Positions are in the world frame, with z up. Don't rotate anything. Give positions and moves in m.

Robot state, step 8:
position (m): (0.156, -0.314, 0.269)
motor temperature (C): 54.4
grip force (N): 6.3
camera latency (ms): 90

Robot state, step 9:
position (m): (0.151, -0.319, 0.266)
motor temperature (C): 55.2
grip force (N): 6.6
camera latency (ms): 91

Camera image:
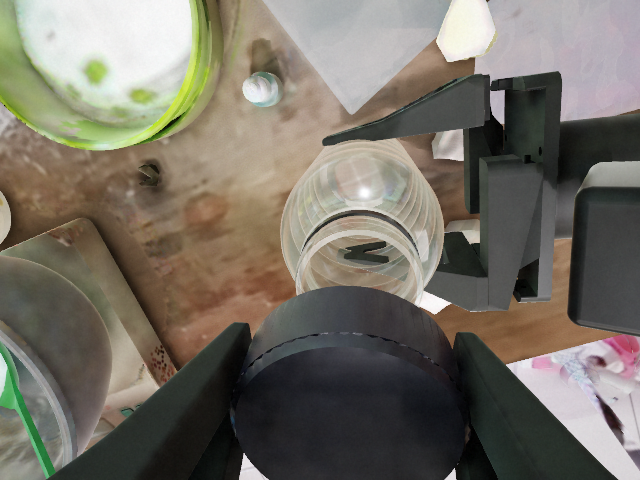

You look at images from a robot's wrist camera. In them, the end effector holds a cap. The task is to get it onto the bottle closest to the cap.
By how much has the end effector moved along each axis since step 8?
(-0.005, -0.005, -0.003)
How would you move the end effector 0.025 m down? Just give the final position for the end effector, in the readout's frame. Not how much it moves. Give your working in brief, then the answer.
Now at (0.151, -0.319, 0.266)
Move by (0.000, 0.000, -0.025)
x: 0.151 + 0.000 = 0.151
y: -0.319 + 0.000 = -0.319
z: 0.266 - 0.025 = 0.241
Final answer: (0.151, -0.319, 0.241)
